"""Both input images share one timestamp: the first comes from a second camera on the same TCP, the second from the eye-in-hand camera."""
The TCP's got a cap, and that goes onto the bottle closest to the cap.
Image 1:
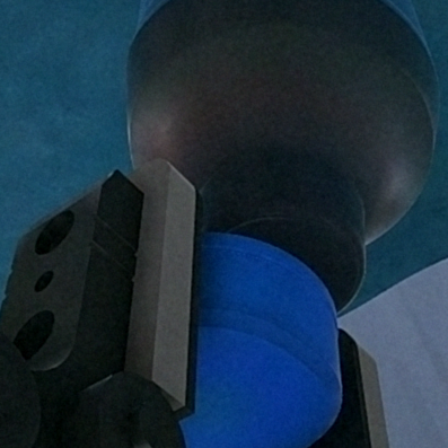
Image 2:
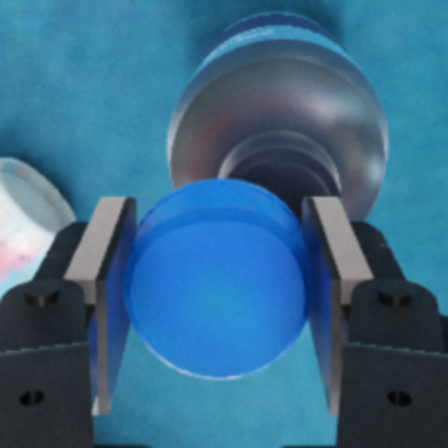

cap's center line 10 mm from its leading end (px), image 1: [215, 376]
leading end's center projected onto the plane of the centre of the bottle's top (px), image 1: [219, 233]

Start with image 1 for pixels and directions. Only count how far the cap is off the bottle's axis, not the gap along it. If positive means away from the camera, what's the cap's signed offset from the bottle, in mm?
-8.8 mm
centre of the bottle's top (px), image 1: [278, 276]

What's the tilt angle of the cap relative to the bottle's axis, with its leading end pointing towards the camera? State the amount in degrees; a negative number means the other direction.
3

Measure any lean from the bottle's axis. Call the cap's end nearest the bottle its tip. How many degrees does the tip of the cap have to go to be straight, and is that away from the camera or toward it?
3°, away from the camera

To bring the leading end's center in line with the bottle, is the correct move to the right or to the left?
right

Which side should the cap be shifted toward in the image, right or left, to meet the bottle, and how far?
Right, 9.3 mm
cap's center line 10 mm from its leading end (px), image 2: [219, 282]
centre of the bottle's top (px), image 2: [280, 212]
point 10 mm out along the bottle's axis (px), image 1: [279, 321]
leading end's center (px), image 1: [215, 319]

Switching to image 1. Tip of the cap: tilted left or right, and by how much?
Left by 2°

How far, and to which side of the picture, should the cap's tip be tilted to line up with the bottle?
2° to the right
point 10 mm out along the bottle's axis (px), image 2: [282, 231]
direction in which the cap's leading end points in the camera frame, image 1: [0.03, -0.66, 0.75]
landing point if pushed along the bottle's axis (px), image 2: [223, 220]
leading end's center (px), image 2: [218, 257]

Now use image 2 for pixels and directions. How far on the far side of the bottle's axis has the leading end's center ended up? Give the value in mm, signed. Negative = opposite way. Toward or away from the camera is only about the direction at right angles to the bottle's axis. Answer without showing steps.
2.2

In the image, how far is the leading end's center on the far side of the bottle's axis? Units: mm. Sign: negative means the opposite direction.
2.2

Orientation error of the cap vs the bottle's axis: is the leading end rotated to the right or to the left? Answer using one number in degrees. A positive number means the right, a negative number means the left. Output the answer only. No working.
-3
